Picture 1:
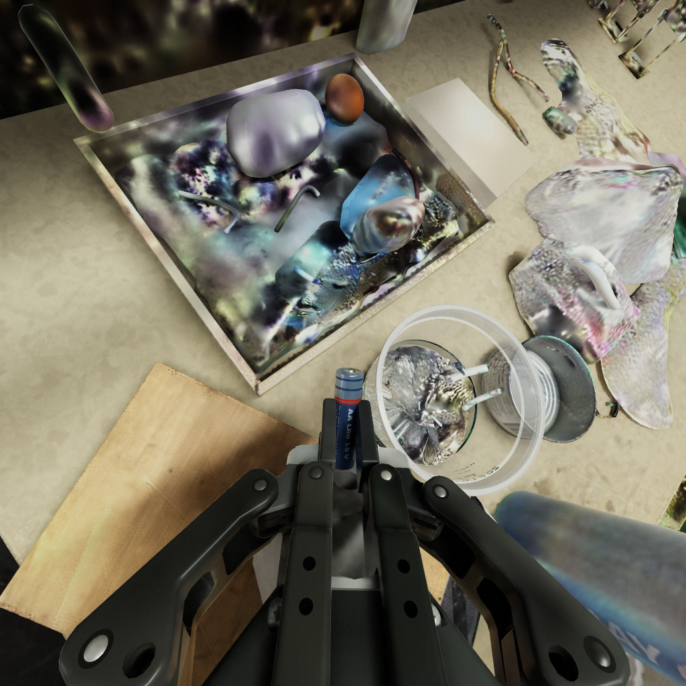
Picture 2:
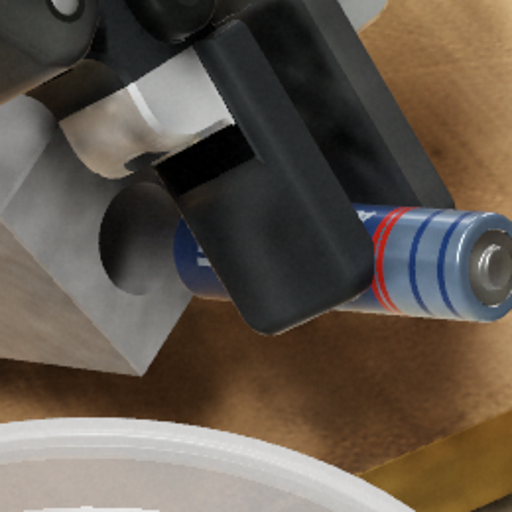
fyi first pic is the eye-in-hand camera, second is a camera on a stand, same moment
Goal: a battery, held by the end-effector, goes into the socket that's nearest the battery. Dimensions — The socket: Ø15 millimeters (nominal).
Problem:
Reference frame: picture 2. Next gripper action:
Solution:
Swing the battery's back end 3 deg to the near side, pivoting on its leading end. Move the battery 0.46 cm to the near side. Then slide it straight in.
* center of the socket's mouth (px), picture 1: (347, 480)
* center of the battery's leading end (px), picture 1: (342, 462)
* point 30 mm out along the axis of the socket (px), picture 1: (356, 426)
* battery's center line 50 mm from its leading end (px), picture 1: (350, 369)
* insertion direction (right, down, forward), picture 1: [-0.14, 0.98, 0.17]
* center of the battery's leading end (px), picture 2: (206, 246)
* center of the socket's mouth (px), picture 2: (141, 238)
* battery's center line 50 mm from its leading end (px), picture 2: (498, 268)
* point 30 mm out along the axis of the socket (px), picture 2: (299, 255)
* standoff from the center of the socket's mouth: 0.78 cm
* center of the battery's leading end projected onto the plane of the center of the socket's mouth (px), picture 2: (166, 242)
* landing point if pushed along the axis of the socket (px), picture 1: (339, 476)
